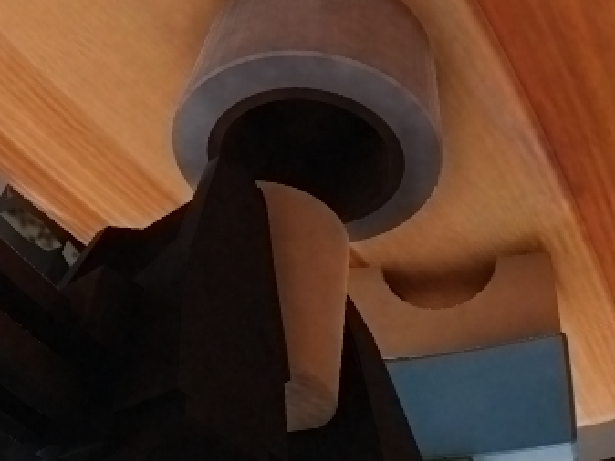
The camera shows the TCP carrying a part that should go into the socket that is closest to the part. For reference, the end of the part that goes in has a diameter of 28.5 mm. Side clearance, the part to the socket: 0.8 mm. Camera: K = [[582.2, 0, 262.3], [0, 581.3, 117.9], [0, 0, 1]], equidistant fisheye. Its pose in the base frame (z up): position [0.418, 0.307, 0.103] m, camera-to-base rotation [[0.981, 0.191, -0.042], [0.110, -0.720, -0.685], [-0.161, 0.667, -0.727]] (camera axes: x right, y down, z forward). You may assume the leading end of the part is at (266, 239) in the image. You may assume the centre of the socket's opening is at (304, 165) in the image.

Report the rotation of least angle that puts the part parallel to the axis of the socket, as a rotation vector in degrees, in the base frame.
[6, 1, 0]
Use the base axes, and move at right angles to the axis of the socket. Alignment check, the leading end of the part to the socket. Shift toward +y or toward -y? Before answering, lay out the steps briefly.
Move to the right ≈ 4.2 mm, along [1.00, 0.03, 0.00]
Move away from the viewer ≈ -7.5 mm, along [0.03, -1.00, 0.00]
y: 4.2 × 0.03 + -7.5 × -1.0 = 7.6 mm
So: +y
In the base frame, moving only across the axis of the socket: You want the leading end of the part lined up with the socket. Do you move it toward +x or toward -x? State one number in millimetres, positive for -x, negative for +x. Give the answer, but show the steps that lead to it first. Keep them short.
Move to the right ≈ 4.2 mm, along [1.00, 0.03, 0.00]
Move away from the viewer ≈ -7.5 mm, along [0.03, -1.00, 0.00]
x: 4.2 × 1.0 + -7.5 × 0.03 = 4.0 mm
So: -4.0
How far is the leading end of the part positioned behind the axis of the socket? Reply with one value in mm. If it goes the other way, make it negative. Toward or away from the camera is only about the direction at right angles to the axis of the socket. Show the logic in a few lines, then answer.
Leading end at (266, 239), socket at (304, 165)
Gap along the axis ≈ 11.6 mm
Pushed straight in, it lands at (276, 189)
Its miss has a component of 28.0 px away from the viewer
Scale that way ≈ 3.71 px/mm
Offset = 28.0 / 3.71 = 7.5 mm
So: 7.5
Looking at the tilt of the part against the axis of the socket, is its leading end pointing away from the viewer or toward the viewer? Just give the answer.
away
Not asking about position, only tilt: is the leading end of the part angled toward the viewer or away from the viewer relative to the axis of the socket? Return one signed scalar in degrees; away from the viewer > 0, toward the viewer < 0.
6
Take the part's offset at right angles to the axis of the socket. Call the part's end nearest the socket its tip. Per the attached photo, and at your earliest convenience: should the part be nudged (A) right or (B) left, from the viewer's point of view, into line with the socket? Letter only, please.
A
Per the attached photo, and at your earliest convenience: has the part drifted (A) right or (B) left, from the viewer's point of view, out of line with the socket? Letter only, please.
B
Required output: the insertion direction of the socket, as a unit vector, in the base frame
[0.00, 0.00, -1.00]
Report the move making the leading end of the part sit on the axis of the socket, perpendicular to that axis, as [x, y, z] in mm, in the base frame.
[4.0, 7.7, 0.0]
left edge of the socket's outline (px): (219, 150)
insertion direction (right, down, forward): [0.16, -0.67, 0.73]
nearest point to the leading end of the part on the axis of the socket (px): (296, 217)
